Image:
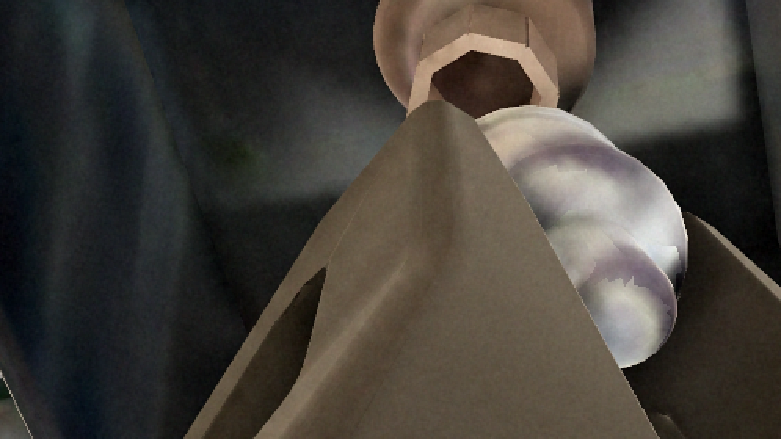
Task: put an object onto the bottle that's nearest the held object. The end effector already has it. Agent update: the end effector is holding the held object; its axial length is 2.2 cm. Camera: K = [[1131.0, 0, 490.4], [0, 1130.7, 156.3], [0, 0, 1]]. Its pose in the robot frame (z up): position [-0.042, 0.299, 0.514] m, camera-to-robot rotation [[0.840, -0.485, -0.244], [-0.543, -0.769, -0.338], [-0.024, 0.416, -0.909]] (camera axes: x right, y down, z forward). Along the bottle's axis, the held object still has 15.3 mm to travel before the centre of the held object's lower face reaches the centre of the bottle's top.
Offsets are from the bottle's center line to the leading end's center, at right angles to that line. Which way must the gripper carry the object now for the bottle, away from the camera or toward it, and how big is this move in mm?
Toward the camera, 3 mm.

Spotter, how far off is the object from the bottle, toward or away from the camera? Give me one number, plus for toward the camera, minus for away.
-3 mm

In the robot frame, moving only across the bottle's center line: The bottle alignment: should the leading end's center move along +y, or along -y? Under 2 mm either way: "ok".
+y

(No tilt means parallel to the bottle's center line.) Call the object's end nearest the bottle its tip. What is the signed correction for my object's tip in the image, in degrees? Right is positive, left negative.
14°

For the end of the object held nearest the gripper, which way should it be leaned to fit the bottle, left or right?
left

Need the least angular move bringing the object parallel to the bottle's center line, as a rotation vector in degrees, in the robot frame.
[3, -20, 0]

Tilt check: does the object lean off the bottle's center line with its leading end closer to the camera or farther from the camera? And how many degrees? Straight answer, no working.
farther, 14°

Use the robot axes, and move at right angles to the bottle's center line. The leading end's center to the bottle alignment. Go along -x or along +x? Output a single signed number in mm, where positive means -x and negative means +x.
1

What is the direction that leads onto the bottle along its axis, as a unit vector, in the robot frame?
[0.00, 0.00, -1.00]

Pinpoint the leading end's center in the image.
(522, 222)

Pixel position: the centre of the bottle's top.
(482, 105)

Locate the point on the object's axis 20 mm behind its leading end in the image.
(615, 311)

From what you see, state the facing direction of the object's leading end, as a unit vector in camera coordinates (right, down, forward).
[-0.23, -0.19, 0.95]

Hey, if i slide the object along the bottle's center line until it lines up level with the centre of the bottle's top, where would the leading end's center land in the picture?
(522, 137)

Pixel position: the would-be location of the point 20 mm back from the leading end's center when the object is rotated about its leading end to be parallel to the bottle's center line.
(522, 390)

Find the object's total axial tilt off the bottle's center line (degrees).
20°
